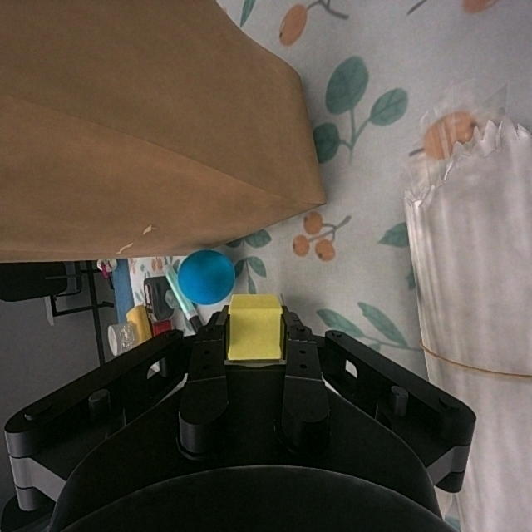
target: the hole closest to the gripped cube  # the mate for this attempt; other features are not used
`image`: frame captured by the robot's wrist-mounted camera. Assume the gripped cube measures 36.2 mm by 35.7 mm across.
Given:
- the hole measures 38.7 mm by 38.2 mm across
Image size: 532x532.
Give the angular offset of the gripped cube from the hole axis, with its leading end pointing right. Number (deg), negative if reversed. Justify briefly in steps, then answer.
Leading end at (254, 346)
30 mm back along its center line: (255, 308)
If it were straight, that would be at (255, 308)
The difference has a component of 0.1 px left
At about 1.35 px/mm, that's 0.1 / 1.35 = 0.1 mm
Its rear end leans asin(0.1 / 30) = 0° that way
So: 0
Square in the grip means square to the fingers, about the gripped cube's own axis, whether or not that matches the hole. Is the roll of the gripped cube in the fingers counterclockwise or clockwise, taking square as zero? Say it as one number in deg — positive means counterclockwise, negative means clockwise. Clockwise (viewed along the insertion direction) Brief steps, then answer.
Across its leading end, its midline runs from (230, 346) to (277, 345)
Square in the fingers, that would run from (230, 346) to (277, 346)
So it's rolled about 2° counterclockwise
So: 2
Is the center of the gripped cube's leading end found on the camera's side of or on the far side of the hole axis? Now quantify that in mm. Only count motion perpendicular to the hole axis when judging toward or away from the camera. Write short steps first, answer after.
Leading end at (254, 346), hole at (254, 349)
Gap along the axis ≈ 13.0 mm
Pushed straight in, it lands at (254, 361)
Its miss has a component of 12.2 px towards the camera
Scale that way ≈ 0.72 px/mm
Offset = 12.2 / 0.72 = 16.9 mm
So: camera's side, 16.9 mm
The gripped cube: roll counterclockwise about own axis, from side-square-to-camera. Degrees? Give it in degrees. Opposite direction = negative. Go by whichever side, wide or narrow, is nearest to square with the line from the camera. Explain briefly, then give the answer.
Across its leading end, its midline runs from (230, 346) to (277, 345)
Square to the camera, that would run from (230, 346) to (277, 346)
So it's rolled about 2° counterclockwise
So: 2
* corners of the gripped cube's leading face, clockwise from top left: (232, 335), (275, 334), (281, 359), (227, 360)
